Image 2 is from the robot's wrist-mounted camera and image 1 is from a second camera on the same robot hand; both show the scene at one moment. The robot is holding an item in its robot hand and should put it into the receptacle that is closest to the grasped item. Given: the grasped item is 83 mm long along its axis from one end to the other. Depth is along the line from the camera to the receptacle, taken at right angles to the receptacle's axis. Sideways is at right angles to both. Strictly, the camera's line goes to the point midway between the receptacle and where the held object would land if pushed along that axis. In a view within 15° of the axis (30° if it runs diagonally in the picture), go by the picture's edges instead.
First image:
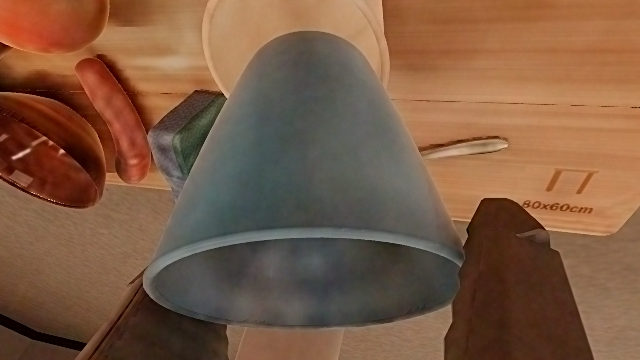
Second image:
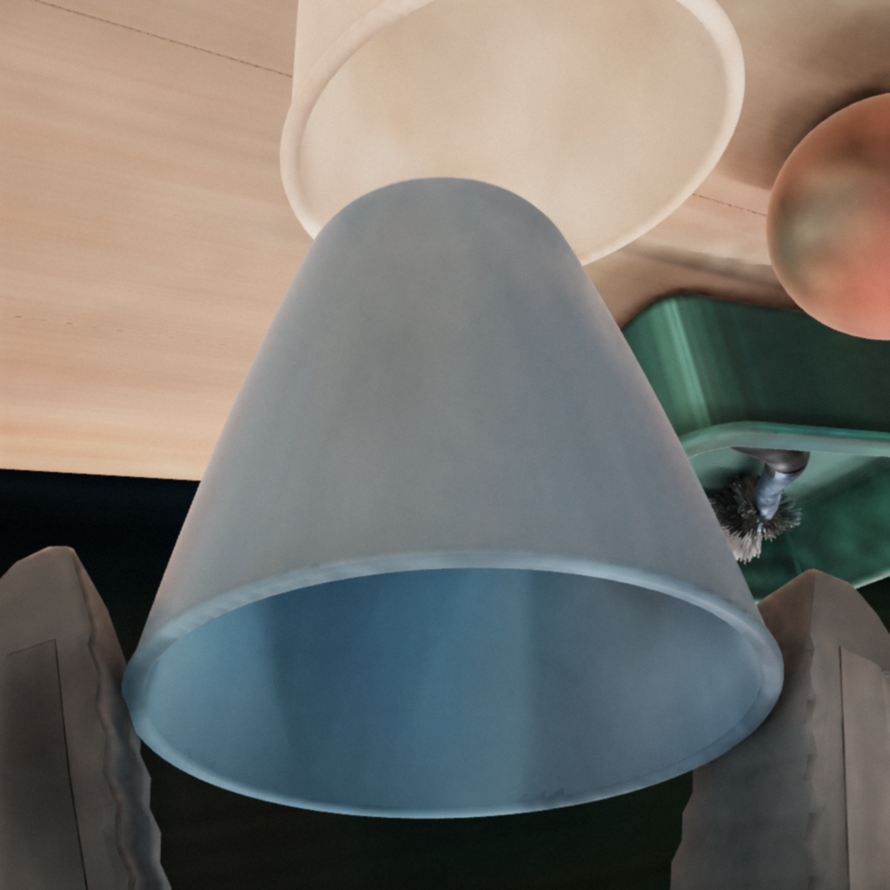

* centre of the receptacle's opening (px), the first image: [292, 68]
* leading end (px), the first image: [309, 83]
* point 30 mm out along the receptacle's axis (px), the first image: [272, 107]
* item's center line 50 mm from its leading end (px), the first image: [310, 192]
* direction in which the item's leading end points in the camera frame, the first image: [-0.02, -0.83, 0.55]
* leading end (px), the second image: [438, 282]
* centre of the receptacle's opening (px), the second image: [512, 162]
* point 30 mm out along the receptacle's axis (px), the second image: [541, 291]
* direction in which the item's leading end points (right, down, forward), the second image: [-0.03, -0.79, 0.61]
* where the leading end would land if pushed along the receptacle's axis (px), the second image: [419, 172]
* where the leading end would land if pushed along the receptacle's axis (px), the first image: [323, 51]

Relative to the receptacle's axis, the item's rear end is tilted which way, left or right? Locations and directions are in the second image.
left

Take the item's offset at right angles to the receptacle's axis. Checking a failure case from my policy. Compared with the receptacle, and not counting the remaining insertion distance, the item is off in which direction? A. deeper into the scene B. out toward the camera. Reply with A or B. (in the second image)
B

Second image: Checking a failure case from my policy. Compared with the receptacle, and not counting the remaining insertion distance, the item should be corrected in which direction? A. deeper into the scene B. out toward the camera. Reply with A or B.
A

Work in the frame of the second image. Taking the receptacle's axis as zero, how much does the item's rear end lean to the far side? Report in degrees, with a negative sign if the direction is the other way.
-15

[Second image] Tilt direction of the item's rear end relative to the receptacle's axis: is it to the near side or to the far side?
near side
